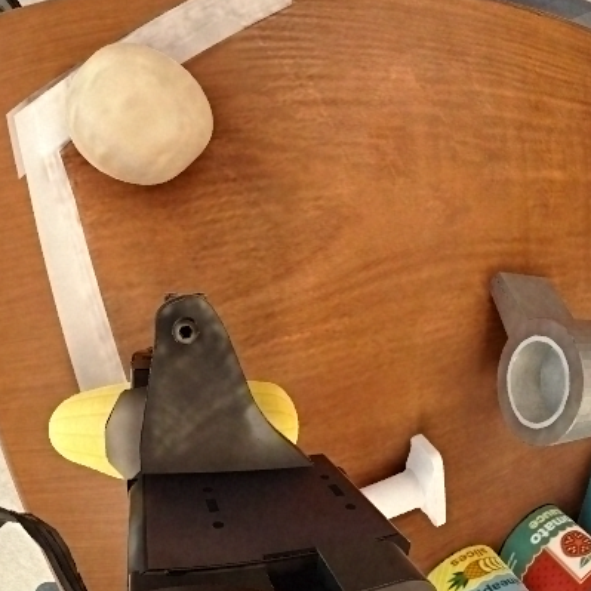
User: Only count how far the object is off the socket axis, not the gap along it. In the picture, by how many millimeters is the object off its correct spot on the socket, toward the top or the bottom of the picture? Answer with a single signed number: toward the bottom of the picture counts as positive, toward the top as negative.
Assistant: +10.7 mm
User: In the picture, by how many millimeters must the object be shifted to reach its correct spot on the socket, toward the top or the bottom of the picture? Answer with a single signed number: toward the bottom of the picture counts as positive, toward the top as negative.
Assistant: -10.7 mm
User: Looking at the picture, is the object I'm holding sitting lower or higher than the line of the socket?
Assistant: lower
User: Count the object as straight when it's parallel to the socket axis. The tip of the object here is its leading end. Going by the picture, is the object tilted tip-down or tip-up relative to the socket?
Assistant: tip-up
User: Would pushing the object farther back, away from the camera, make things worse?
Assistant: Yes
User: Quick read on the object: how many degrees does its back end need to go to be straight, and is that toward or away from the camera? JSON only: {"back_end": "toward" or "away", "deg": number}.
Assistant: {"back_end": "toward", "deg": 11.3}
